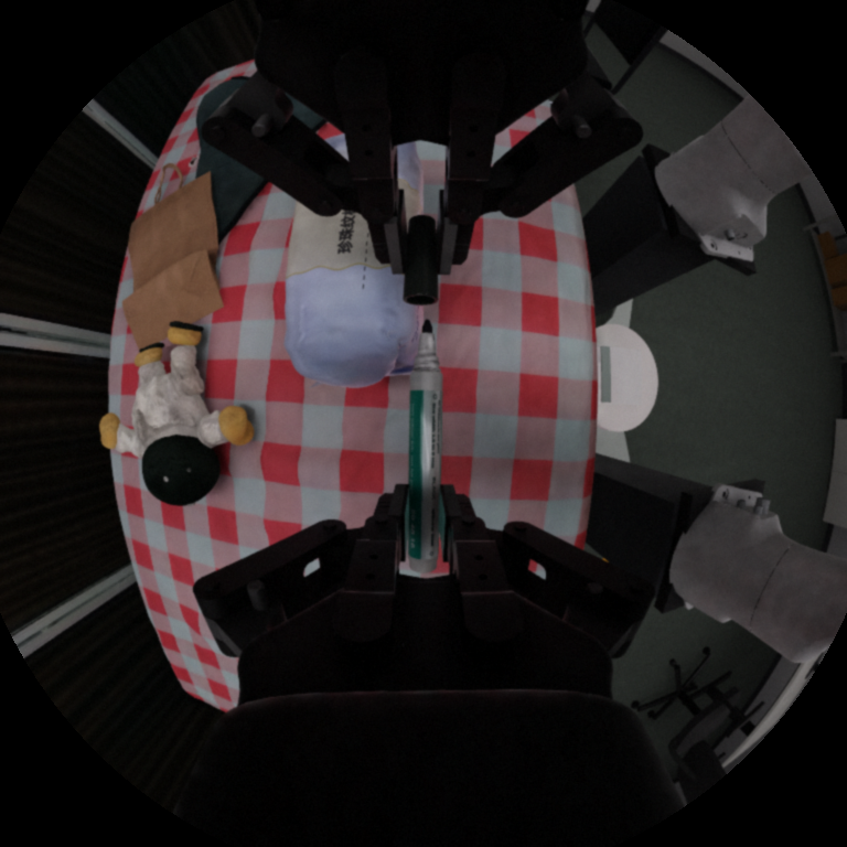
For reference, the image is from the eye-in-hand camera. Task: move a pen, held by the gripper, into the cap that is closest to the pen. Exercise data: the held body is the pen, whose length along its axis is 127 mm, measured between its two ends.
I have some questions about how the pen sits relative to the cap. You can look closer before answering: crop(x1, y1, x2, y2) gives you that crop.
crop(360, 280, 480, 400)
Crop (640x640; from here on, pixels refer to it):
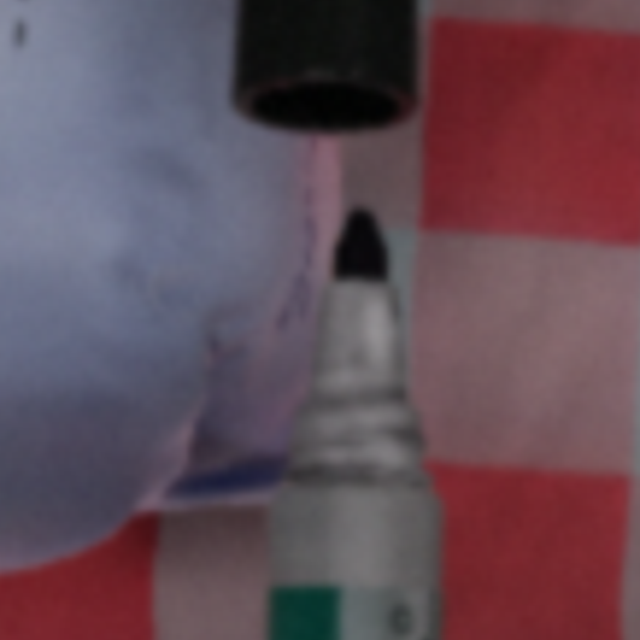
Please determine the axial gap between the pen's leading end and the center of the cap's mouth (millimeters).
6.2
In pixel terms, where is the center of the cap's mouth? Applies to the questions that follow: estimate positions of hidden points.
(325, 106)
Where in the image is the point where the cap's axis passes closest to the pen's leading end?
(324, 174)
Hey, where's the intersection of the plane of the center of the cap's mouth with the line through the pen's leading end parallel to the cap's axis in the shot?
(361, 146)
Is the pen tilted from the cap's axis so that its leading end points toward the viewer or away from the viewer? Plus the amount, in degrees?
1° away
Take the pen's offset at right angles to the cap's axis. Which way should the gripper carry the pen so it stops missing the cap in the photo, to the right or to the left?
It should carry it to the left.
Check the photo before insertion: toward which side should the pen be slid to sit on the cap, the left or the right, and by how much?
The left, 3.3 mm
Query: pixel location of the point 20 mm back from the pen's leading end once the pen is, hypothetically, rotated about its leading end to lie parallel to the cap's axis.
(358, 421)
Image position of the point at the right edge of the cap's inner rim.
(400, 108)
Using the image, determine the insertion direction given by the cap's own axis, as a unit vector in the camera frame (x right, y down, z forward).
[0.01, -1.00, -0.06]
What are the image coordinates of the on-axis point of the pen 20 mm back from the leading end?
(357, 421)
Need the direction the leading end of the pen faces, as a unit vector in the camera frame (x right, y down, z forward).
[0.02, -1.00, -0.05]
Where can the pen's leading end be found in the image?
(361, 209)
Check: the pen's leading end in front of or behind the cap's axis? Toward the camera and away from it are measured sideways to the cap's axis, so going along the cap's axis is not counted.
Behind
